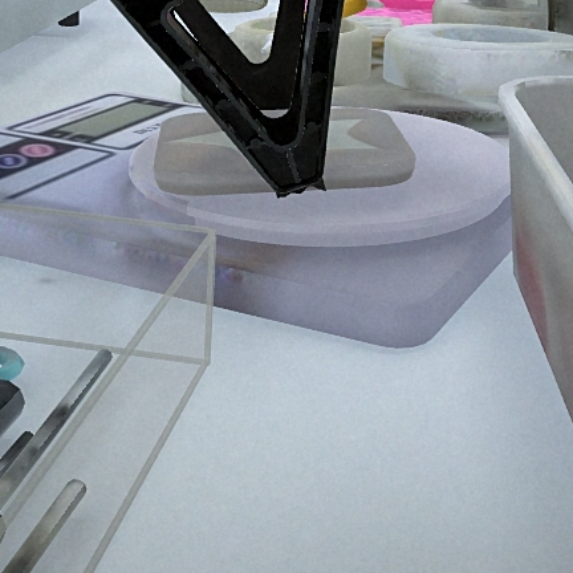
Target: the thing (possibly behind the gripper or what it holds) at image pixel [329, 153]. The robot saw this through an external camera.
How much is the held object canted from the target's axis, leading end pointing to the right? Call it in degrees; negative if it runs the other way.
2.0
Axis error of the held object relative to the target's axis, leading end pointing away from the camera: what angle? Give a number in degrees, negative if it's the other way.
-2.2
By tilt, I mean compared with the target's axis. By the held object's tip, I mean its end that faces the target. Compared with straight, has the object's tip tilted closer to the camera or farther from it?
Closer to the camera.
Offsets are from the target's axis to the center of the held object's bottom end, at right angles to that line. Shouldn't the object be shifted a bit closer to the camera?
No
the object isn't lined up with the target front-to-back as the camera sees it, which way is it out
forward, toward the camera
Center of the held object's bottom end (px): (283, 156)
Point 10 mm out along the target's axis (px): (330, 124)
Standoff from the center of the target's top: 4 mm
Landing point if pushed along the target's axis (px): (283, 169)
